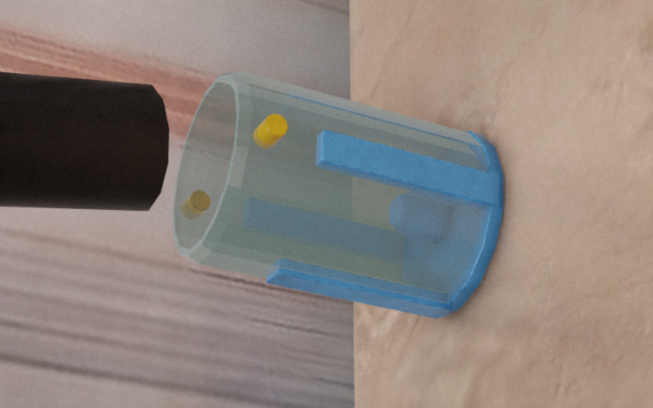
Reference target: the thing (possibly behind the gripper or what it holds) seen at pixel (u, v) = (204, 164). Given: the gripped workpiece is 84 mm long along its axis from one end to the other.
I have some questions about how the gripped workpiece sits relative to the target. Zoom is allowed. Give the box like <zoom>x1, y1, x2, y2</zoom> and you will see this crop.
<zoom>0, 0, 360, 360</zoom>
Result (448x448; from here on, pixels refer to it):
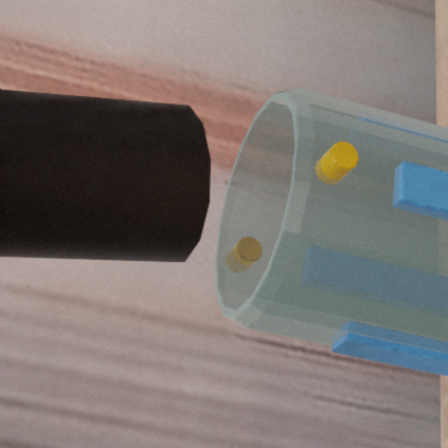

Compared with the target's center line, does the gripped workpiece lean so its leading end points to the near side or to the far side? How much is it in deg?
Far side, 9 deg

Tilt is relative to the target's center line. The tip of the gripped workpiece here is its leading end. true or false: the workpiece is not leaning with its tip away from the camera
false

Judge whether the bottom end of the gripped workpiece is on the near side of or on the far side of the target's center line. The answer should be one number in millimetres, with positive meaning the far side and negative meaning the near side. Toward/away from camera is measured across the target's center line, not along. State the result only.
-3.6

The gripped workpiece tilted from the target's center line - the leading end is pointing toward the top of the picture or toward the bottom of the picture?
Up

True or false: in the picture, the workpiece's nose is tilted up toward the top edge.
True
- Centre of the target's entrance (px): [254, 204]
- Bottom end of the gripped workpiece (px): [180, 184]
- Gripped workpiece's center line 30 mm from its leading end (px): [37, 176]
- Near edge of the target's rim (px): [285, 211]
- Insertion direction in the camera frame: [0.90, 0.22, 0.37]
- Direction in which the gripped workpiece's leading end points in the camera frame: [0.87, 0.03, 0.50]

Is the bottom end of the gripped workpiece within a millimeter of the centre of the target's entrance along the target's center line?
No
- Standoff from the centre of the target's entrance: 17.3 mm
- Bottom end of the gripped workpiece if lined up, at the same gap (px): [176, 185]
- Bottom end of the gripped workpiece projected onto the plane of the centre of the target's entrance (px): [259, 203]
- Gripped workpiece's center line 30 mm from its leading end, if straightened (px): [35, 149]
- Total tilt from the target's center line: 13 deg
